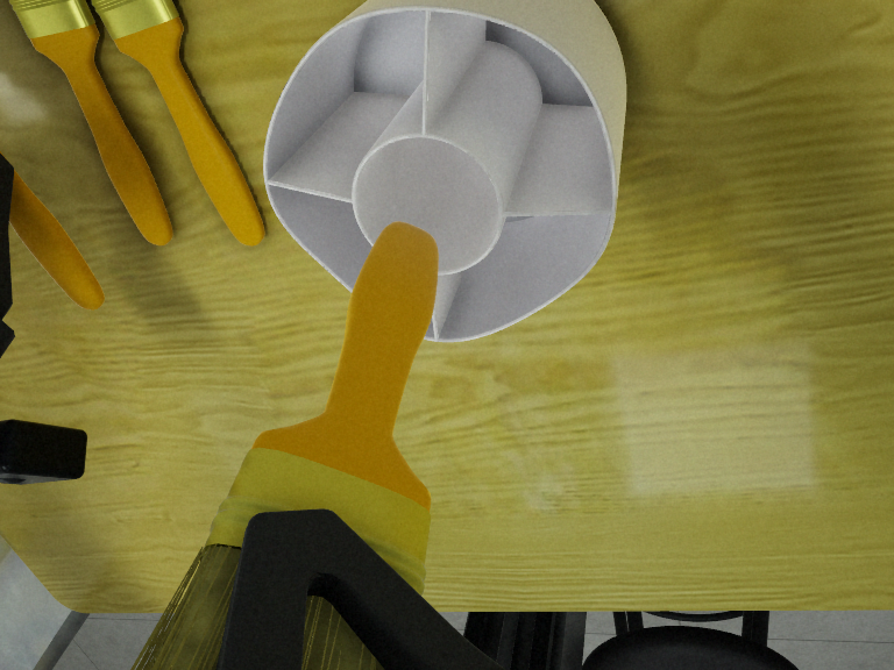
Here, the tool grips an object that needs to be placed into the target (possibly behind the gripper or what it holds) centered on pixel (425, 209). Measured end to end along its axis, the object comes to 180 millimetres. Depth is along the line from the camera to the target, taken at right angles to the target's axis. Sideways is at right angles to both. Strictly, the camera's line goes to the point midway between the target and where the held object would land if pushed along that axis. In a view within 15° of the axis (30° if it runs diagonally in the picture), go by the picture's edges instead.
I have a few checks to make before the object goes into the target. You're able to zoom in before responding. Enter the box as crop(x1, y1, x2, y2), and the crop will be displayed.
crop(270, 60, 540, 330)
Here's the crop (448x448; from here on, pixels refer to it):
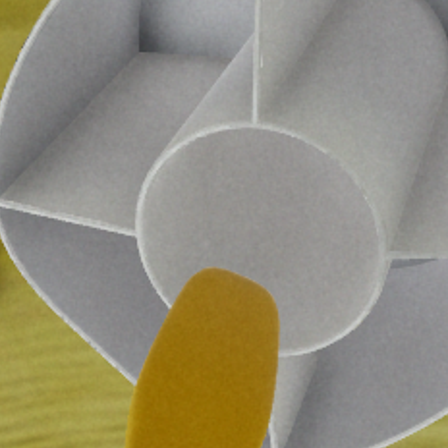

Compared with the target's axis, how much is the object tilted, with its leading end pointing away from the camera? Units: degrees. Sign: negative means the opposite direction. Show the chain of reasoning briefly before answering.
Leading end at (236, 284)
50 mm back along its center line: (198, 419)
If it were straight, that would be at (158, 432)
The difference has a component of 28.3 px nearer to the camera
At about 4.95 px/mm, that's 28.3 / 4.95 = 5.7 mm
Its rear end leans asin(5.7 / 50) = 7° that way, so its leading end points further from the camera
Answer: 7

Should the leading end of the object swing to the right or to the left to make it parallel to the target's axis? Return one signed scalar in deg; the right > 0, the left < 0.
5
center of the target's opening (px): (258, 246)
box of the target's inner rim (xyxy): [142, 129, 379, 351]
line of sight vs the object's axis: 26 deg
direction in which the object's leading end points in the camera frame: [0.08, -0.53, 0.84]
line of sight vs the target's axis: 30 deg
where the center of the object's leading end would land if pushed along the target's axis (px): (257, 246)
